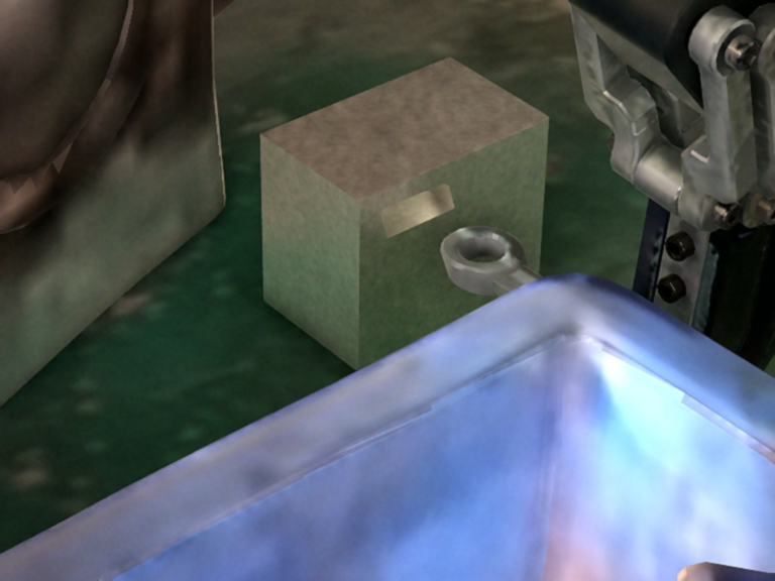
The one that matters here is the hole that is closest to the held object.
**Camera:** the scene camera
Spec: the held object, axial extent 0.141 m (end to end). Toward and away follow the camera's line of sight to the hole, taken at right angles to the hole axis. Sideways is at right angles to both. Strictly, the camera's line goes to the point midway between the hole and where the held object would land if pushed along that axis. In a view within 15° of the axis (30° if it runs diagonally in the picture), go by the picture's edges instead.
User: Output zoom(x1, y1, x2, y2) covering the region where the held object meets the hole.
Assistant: zoom(330, 110, 560, 340)
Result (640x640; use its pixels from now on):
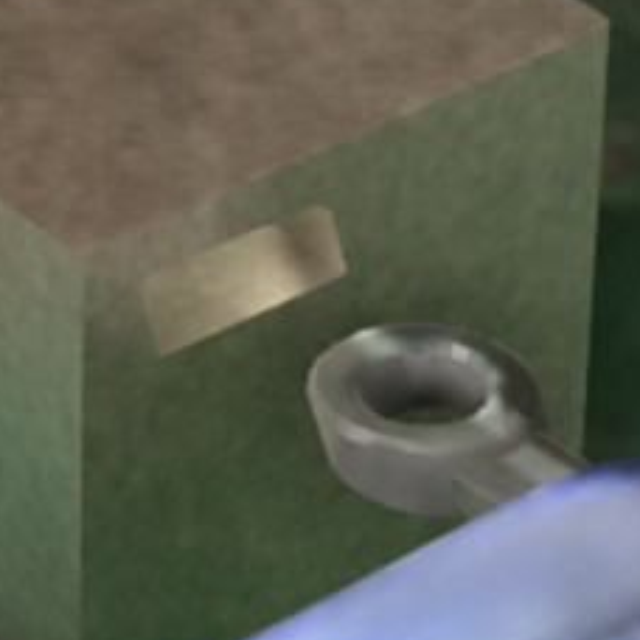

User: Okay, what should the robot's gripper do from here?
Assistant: Shift the held object 0.9 mm toward the top of the picture and 5.6 mm nearer to the camera. Then slide it straight in.

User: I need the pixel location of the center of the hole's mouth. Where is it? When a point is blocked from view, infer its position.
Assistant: (245, 275)

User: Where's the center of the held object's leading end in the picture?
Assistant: (350, 360)

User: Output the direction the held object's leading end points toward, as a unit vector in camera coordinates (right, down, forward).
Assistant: [-0.65, -0.46, 0.60]

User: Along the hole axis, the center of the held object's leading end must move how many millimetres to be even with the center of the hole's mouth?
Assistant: 9.2 mm

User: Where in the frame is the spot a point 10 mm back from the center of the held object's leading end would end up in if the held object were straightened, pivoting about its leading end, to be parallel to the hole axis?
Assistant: (434, 417)

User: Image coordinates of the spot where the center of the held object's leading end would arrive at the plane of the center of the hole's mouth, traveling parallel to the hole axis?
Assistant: (275, 309)
